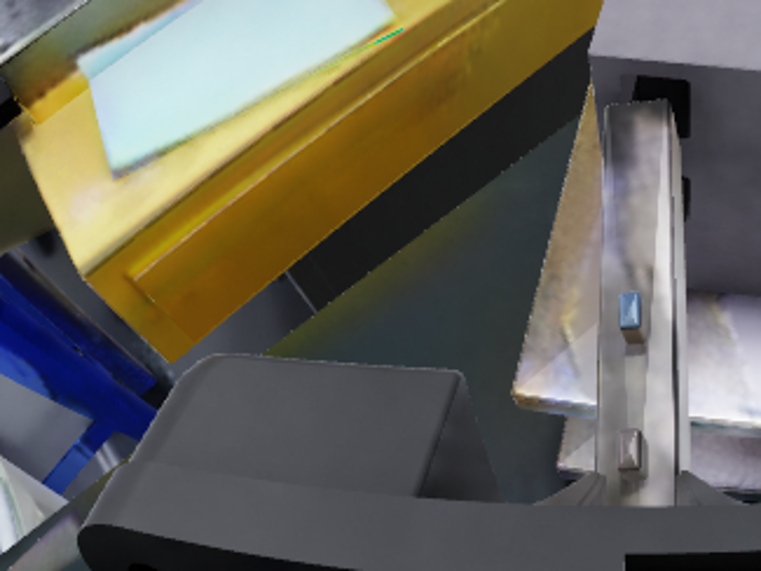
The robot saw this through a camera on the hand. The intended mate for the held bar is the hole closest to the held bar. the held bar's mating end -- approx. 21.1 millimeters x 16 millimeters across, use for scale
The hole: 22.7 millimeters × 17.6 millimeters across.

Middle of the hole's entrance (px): [655, 107]
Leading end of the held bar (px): [643, 126]
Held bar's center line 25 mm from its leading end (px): [644, 211]
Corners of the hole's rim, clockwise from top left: [619, 73], [690, 80], [690, 139], [624, 132]
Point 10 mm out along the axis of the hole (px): [649, 137]
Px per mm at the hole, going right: 3.9
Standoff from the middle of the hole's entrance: 6.4 mm
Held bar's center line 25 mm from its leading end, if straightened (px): [625, 208]
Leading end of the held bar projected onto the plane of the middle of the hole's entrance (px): [647, 107]
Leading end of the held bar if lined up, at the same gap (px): [651, 126]
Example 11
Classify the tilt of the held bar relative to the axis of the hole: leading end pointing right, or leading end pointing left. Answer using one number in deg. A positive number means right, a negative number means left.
-10
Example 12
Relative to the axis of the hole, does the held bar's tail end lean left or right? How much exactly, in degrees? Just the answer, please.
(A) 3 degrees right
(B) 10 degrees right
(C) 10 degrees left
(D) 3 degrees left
B
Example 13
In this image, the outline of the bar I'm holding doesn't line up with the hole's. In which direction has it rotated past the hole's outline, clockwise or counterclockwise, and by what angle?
Counterclockwise, 7°.
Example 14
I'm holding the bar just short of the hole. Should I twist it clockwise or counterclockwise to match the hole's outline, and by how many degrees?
Clockwise, 7 degrees.
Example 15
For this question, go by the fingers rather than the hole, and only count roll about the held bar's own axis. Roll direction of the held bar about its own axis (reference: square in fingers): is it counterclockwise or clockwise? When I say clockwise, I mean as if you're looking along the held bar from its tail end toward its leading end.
Counterclockwise
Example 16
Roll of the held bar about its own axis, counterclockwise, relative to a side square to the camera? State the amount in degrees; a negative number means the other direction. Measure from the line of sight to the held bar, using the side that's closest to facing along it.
9
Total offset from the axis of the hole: 2.1 mm
